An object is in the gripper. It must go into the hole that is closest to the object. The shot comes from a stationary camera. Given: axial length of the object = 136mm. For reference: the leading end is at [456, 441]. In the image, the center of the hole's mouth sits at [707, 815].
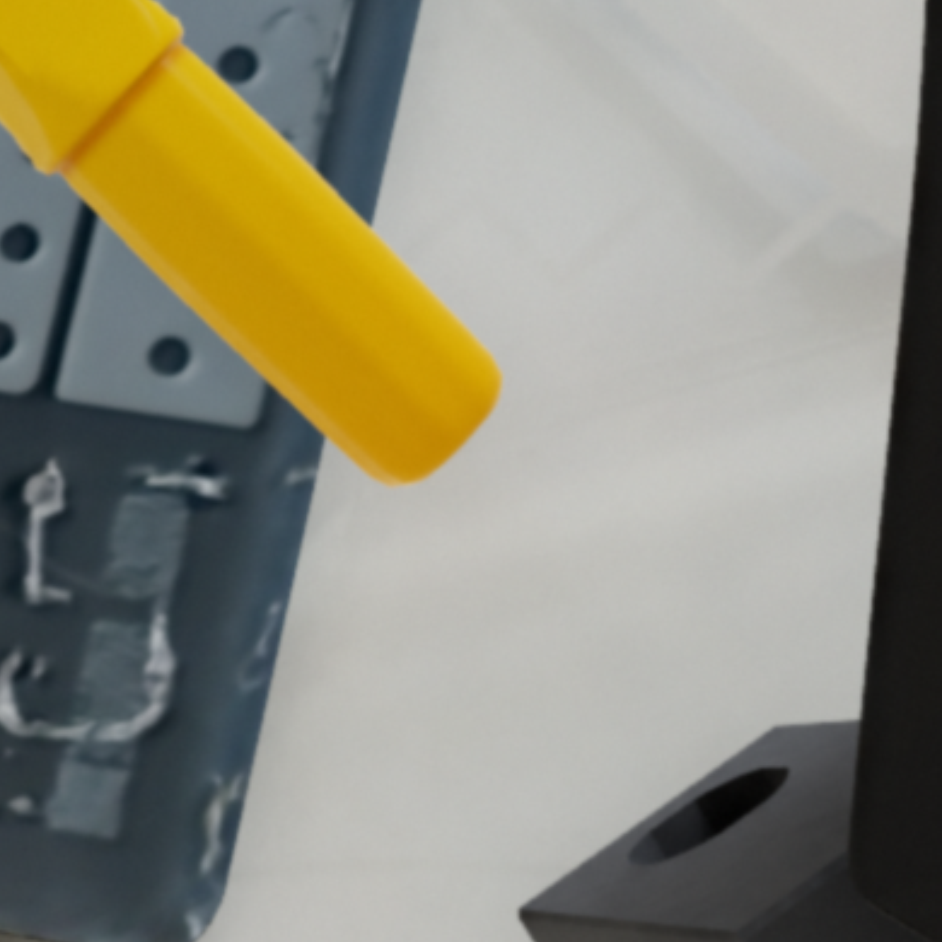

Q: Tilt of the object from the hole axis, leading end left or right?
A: Right
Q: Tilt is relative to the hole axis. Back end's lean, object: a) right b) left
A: b
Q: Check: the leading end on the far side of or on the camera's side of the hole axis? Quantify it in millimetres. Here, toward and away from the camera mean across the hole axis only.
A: 3 mm to the camera's side
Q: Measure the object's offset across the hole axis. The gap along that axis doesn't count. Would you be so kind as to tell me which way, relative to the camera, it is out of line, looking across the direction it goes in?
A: Toward the camera
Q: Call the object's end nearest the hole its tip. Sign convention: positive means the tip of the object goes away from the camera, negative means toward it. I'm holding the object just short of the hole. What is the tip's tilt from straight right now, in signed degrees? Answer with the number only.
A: 6
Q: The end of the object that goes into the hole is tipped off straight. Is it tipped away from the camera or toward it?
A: away
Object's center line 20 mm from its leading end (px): [238, 226]
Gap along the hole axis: 31 mm
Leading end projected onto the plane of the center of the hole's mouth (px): [696, 832]
